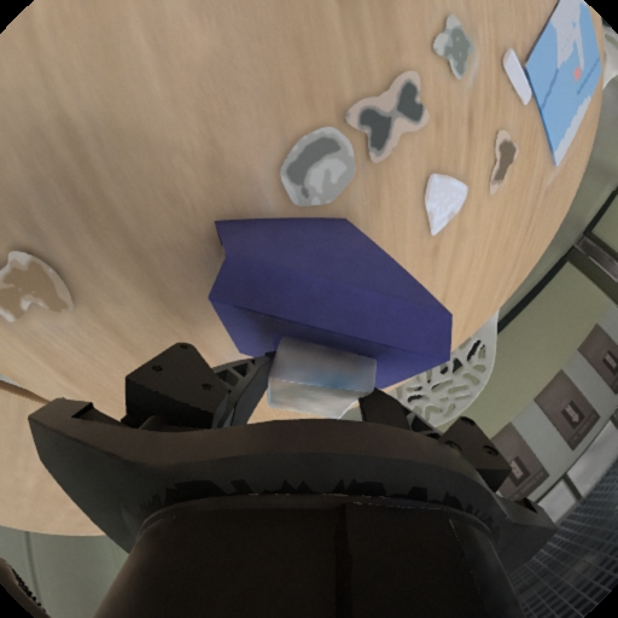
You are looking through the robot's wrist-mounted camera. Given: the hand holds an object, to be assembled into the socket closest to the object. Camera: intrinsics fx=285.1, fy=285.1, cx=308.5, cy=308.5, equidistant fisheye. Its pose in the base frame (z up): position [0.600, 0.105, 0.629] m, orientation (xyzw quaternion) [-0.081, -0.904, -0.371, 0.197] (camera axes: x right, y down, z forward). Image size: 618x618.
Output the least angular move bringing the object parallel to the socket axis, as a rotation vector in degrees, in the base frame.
[-11, 2, 8]
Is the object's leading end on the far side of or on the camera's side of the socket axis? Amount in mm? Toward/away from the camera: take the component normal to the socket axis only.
Can't tell exactly from this view: somewhere between 7 mm to the camera's side and 6 mm to the far side. A closer look or another angle would help.
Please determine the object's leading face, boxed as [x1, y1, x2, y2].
[276, 332, 377, 396]
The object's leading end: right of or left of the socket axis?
Right
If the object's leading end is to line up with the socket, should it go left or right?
Left
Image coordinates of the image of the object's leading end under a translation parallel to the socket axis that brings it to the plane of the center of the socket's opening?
(322, 359)
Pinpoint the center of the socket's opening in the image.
(315, 358)
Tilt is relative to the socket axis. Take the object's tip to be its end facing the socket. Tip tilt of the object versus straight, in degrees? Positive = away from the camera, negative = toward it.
+13°
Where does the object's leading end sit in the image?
(319, 370)
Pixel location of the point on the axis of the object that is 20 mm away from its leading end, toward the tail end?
(312, 401)
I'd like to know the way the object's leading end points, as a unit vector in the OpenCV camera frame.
[0.22, -0.77, 0.60]
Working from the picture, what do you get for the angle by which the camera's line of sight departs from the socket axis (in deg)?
76°
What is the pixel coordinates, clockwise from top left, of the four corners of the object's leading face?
(281, 332), (377, 358), (346, 396), (276, 378)
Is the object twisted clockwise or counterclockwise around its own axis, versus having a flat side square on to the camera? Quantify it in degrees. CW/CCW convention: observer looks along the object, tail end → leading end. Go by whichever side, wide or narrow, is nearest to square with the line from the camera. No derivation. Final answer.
Clockwise, 5°
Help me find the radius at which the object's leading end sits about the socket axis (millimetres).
5 mm
